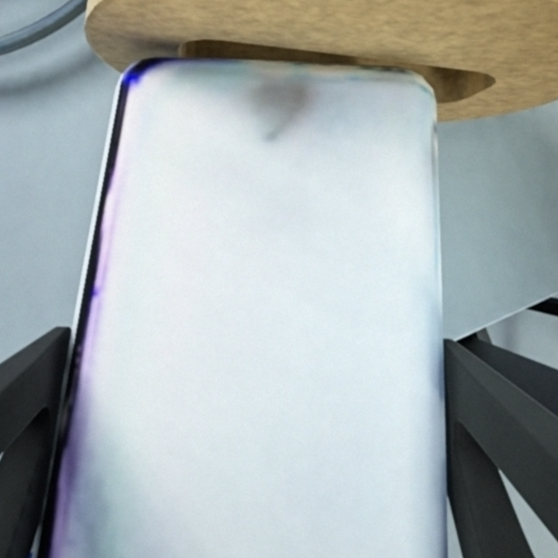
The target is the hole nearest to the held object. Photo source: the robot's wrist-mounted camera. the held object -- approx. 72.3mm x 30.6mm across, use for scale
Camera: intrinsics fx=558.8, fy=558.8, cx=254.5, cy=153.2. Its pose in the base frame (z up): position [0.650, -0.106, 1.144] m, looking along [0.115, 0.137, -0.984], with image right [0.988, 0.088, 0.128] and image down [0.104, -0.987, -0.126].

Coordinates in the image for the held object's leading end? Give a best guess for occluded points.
[276, 77]
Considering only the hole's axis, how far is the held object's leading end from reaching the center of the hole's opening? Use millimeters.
2 mm
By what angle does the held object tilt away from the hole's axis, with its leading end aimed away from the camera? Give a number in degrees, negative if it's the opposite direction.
11.6
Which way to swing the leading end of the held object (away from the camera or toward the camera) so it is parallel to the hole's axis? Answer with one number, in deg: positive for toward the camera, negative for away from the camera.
11.6
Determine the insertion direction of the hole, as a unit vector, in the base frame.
[0.00, 1.00, 0.00]
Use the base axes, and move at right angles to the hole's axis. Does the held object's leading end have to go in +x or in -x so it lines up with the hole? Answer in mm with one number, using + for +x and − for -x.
14
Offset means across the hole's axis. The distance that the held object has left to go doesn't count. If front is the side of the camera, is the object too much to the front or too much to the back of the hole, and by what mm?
Too much to the front, 4 mm.
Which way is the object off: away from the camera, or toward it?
toward
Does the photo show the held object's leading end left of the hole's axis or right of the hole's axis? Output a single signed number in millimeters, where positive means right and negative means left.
-14
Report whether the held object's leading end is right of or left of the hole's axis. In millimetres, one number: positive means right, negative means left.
-14
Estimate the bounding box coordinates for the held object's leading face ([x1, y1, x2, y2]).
[137, 50, 419, 101]
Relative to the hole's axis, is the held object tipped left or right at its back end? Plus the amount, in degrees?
Right, 1.1°
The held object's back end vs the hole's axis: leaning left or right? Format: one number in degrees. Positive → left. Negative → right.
-1.1
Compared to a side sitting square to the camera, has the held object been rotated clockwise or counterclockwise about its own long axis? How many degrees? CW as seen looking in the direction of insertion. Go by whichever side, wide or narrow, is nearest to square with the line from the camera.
Counterclockwise, 4.1°
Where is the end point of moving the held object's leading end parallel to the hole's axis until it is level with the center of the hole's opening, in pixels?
[277, 68]
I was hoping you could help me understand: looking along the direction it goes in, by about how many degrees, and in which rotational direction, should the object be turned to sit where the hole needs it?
10.7° clockwise
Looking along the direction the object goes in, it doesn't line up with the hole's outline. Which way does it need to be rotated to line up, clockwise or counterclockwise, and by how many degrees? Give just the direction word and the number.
clockwise 10.7
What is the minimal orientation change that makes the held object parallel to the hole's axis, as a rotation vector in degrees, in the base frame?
[12, 0, 1]
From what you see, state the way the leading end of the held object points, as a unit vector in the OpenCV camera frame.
[0.08, -0.94, 0.33]
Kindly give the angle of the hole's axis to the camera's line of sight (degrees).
73.7°
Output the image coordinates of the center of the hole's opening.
[332, 75]
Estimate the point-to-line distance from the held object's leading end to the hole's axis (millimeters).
14 mm
